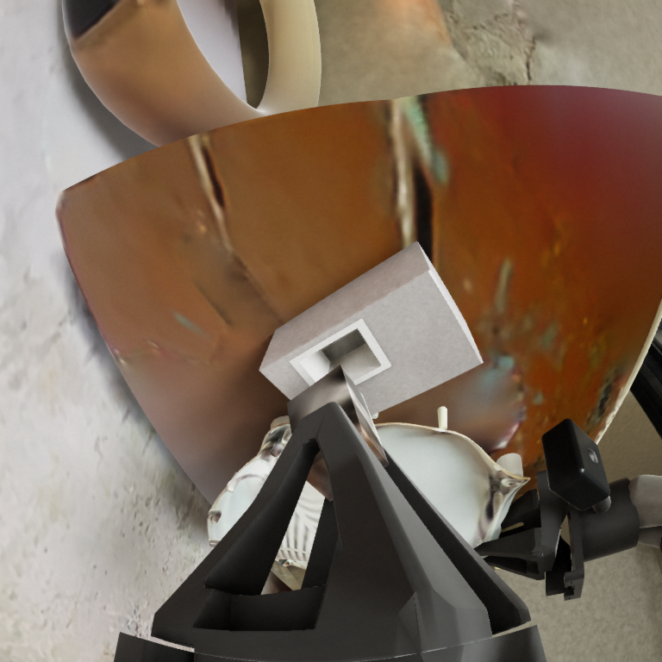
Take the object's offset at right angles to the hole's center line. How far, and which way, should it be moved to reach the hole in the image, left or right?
4.2 mm right

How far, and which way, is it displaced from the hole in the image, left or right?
4.2 mm left

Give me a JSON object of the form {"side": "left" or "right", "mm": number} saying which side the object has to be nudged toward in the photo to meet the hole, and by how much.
{"side": "right", "mm": 4.2}

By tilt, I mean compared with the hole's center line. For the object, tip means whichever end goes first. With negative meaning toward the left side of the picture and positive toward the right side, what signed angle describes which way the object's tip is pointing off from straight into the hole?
-11°

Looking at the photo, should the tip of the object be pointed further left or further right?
It should be pointed further right.

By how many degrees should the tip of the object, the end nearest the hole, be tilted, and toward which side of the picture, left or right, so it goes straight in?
11° to the right

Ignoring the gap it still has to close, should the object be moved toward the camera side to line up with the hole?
Yes

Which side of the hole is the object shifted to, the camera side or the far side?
The far side, 5.4 mm.

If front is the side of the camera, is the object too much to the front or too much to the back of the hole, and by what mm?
Too much to the back, 5.4 mm.

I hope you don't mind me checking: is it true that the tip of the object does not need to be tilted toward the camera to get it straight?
No

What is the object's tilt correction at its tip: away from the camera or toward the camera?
The tip needs 11° toward the camera.
